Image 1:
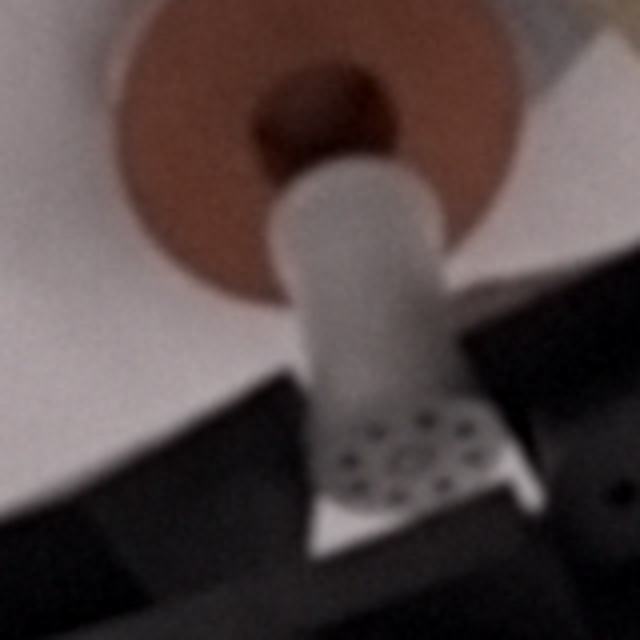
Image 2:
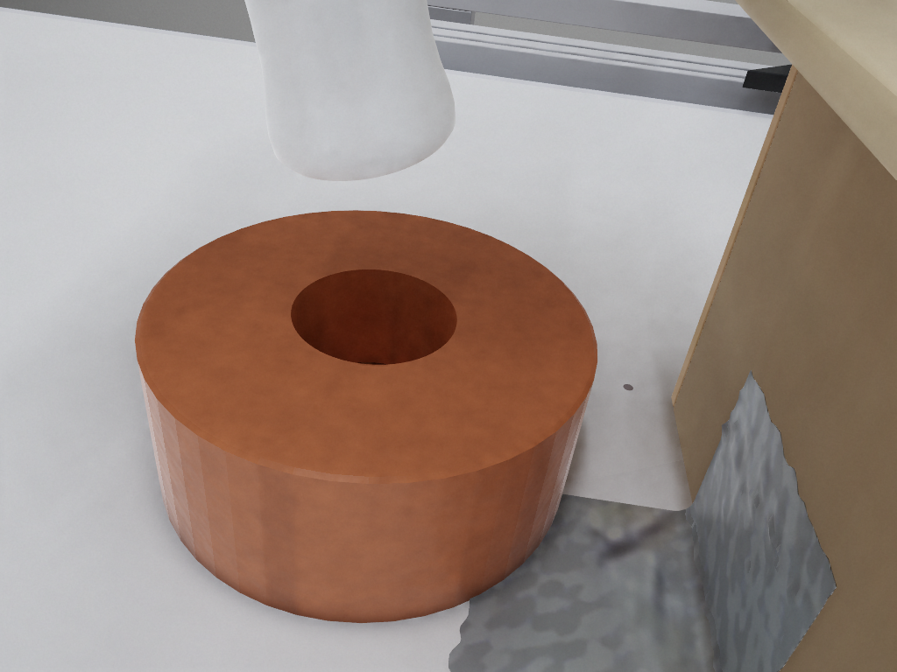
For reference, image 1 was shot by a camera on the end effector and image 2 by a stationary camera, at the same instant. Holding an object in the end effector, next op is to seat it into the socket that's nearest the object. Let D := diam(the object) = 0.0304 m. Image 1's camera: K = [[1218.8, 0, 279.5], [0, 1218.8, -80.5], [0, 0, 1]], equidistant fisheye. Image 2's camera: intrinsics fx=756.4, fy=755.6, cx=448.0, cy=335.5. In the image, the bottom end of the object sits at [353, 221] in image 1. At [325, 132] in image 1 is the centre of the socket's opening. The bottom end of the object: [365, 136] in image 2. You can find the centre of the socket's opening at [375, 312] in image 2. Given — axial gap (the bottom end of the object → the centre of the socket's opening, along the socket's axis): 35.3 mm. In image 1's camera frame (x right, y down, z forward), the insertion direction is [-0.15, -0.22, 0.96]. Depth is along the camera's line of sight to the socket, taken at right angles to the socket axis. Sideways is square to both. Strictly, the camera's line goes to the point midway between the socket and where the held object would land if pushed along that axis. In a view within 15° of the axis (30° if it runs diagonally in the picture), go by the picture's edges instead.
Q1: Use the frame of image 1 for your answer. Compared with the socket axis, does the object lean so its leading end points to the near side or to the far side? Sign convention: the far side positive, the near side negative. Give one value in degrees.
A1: -12

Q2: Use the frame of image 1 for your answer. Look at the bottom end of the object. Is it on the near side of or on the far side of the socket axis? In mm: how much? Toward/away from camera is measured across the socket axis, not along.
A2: 1.6 mm to the far side

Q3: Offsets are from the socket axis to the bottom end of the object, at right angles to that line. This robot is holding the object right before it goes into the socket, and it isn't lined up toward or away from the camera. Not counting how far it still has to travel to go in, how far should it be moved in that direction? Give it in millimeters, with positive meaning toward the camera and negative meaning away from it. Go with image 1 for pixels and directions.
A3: +1.6 mm

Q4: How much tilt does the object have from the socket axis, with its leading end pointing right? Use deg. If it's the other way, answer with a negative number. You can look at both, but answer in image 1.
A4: 8

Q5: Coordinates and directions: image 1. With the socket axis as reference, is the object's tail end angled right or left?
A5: left

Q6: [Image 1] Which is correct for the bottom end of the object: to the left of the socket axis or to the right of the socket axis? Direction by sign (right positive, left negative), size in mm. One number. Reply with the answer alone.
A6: -2.5

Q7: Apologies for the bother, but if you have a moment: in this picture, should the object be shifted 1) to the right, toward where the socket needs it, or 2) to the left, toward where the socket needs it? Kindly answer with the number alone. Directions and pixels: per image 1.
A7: 1
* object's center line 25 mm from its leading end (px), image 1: [376, 318]
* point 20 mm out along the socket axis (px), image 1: [345, 173]
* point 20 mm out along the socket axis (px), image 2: [379, 220]
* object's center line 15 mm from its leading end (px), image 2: [347, 47]
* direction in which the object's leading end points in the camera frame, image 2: [0.12, 0.73, 0.67]
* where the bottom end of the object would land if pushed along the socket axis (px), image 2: [359, 311]
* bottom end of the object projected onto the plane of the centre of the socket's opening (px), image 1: [317, 144]
